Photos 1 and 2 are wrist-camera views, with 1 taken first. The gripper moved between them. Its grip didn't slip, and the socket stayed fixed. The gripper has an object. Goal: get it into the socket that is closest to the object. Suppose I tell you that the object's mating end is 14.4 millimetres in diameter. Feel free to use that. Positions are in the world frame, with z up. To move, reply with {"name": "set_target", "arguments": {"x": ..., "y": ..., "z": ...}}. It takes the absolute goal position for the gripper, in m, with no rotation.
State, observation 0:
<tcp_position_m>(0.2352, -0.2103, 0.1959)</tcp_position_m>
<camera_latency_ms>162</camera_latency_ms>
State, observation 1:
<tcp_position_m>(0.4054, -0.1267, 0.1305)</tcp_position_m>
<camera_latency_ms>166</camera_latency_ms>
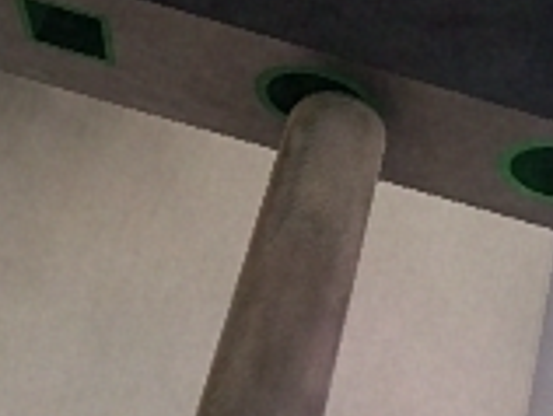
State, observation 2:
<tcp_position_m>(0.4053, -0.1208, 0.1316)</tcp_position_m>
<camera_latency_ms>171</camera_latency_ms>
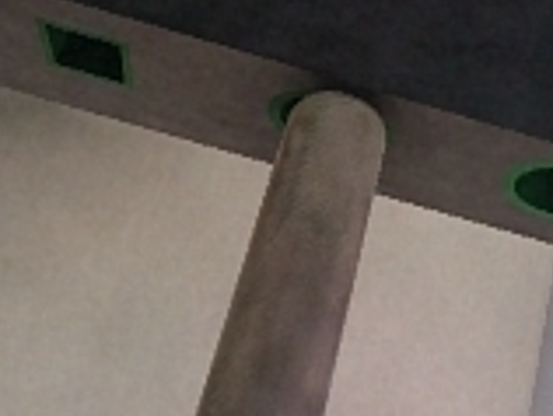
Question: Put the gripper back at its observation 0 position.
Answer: {"name": "set_target", "arguments": {"x": 0.2352, "y": -0.2103, "z": 0.1959}}

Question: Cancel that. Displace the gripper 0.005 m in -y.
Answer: {"name": "set_target", "arguments": {"x": 0.4053, "y": -0.1258, "z": 0.1316}}
